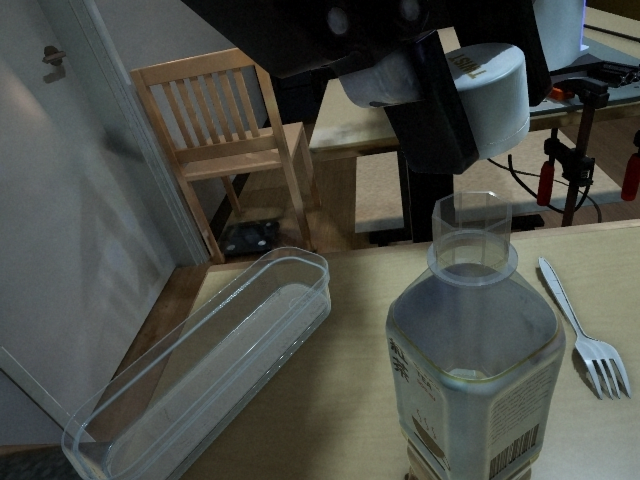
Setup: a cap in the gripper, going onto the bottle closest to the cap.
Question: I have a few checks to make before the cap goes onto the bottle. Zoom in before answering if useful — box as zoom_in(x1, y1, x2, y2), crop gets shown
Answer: zoom_in(290, 0, 600, 310)
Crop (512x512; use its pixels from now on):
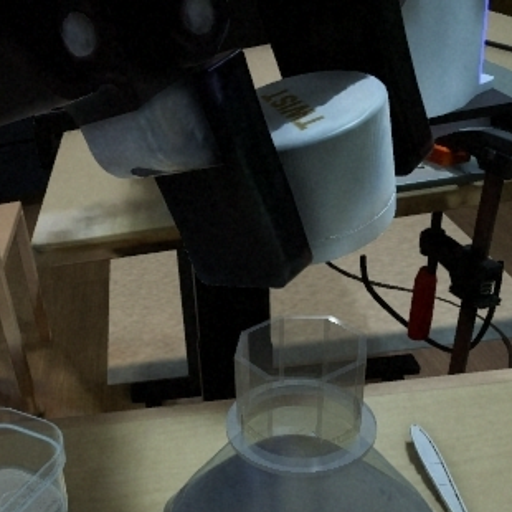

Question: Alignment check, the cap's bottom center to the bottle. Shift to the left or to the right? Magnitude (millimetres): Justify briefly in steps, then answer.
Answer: Bottom at (303,218), bottle at (299,345)
Gap along the axis ≈ 24.9 mm
Pushed straight on, it lands at (301,330)
Its miss has a component of 1.7 px to the right
Scale that way ≈ 5.13 px/mm
Offset = 1.7 / 5.13 = 0.3 mm
=> Left, 0.3 mm

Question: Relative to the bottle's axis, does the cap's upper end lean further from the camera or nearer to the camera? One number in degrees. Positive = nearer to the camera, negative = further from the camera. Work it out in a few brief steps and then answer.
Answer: Bottom at (303,218)
20 mm back along its center line: (292,116)
If it were straight, that would be at (305,108)
The difference has a component of 4.6 px nearer to the camera
At about 1.63 px/mm, that's 4.6 / 1.63 = 2.8 mm
Its upper end leans asin(2.8 / 20) = 8° that way, so its bottom points further from the camera
=> 8

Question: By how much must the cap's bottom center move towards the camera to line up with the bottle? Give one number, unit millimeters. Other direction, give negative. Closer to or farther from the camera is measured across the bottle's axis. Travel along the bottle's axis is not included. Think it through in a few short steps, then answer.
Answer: Bottom at (303,218), bottle at (299,345)
Gap along the axis ≈ 24.9 mm
Pushed straight on, it lands at (301,330)
Its miss has a component of 15.6 px further from the camera
Scale that way ≈ 2.56 px/mm
Offset = 15.6 / 2.56 = 6.1 mm
=> 6.1

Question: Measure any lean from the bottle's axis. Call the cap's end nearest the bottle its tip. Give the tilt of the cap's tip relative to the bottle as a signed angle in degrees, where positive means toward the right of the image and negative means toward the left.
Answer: +6°

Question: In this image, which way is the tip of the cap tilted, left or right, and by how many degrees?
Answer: Right, 6 degrees

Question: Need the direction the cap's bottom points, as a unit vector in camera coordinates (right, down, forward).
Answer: [0.33, 0.71, 0.63]

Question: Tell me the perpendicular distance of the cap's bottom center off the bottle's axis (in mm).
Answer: 6.1 mm
